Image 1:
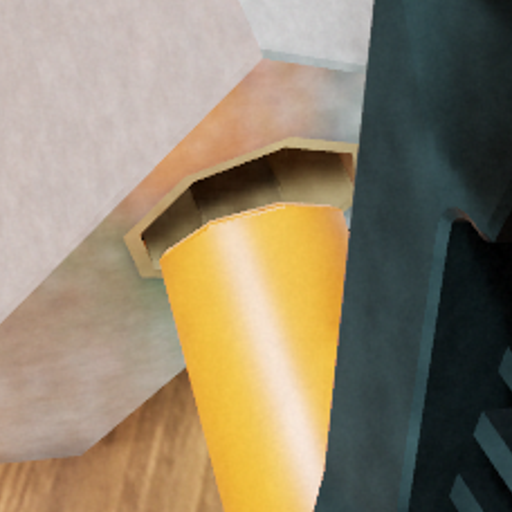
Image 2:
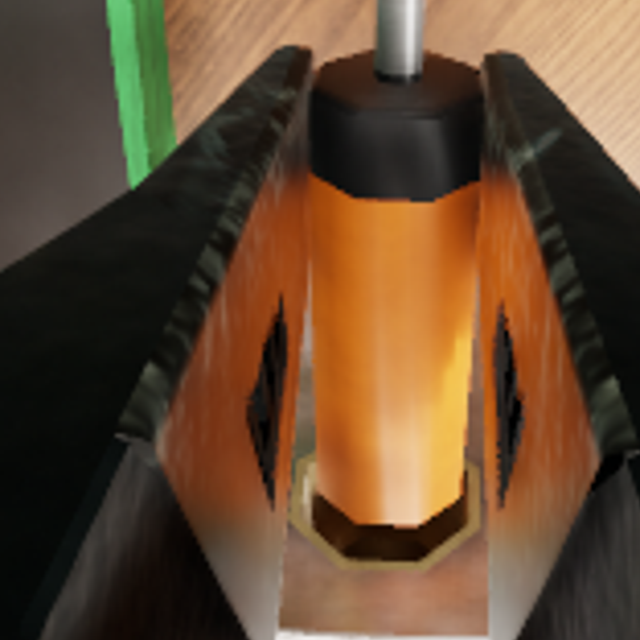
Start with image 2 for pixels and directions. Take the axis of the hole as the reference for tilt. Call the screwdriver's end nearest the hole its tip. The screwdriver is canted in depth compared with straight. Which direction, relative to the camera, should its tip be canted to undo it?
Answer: Away from the camera

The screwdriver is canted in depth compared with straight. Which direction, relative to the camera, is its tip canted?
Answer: Toward the camera

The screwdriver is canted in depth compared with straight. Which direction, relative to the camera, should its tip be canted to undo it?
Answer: Away from the camera

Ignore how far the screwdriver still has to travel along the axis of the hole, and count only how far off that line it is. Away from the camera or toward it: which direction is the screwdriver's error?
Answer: Away from the camera.

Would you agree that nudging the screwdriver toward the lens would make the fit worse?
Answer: No
